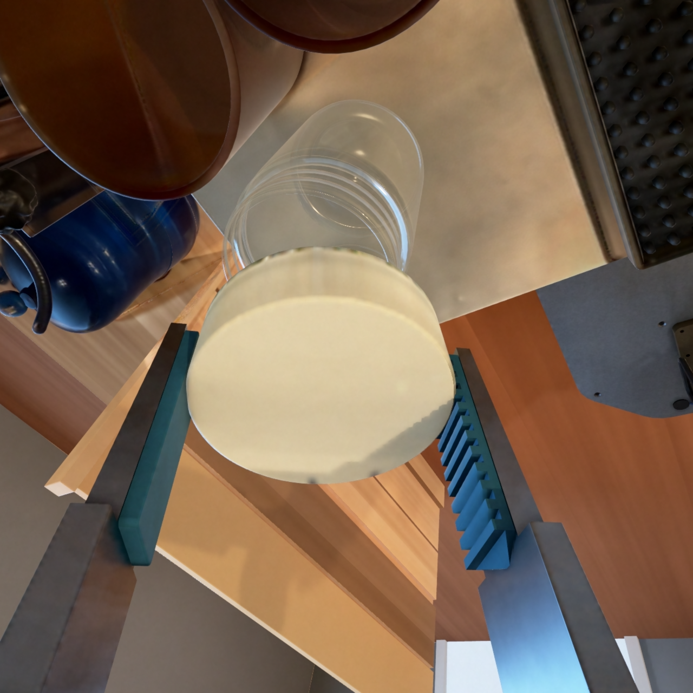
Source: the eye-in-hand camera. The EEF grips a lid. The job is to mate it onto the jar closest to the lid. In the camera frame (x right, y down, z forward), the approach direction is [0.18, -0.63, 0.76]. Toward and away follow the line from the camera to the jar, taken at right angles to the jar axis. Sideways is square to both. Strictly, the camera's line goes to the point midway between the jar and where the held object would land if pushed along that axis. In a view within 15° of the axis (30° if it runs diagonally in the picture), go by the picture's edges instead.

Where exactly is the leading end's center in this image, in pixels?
(322, 350)

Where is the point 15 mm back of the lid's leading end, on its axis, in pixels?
(322, 391)

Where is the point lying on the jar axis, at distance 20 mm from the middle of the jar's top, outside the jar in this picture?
(289, 312)

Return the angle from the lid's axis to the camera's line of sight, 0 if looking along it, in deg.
40.6

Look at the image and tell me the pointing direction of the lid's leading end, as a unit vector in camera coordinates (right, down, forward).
[-0.04, -0.64, 0.76]

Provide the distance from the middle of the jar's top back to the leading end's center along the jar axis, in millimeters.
30.3

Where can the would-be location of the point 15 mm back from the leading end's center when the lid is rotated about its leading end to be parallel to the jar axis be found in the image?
(308, 390)

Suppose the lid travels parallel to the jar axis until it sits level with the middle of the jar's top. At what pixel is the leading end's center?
(344, 288)
